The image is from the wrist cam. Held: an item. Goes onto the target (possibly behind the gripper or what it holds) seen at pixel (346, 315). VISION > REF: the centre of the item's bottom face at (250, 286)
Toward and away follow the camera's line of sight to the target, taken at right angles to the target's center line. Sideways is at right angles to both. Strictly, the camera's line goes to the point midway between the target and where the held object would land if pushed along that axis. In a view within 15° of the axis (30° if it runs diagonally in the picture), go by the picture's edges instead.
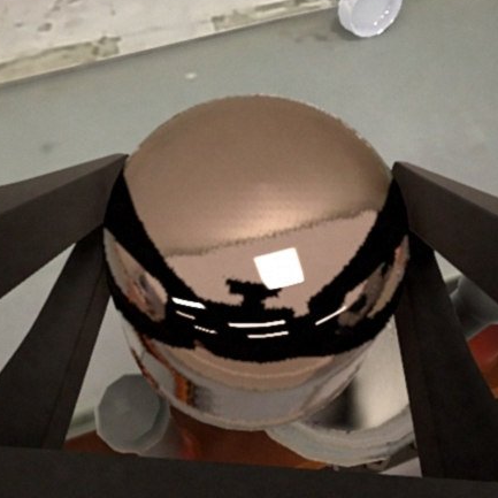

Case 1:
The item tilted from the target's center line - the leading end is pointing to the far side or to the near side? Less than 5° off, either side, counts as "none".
none
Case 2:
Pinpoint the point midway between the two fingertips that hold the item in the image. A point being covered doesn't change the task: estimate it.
(258, 185)
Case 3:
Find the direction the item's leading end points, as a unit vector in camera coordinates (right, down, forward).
[-0.06, 0.61, 0.79]
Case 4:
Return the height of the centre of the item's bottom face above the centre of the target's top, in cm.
0.4 cm
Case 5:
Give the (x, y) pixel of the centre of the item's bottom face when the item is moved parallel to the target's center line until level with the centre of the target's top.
(249, 292)
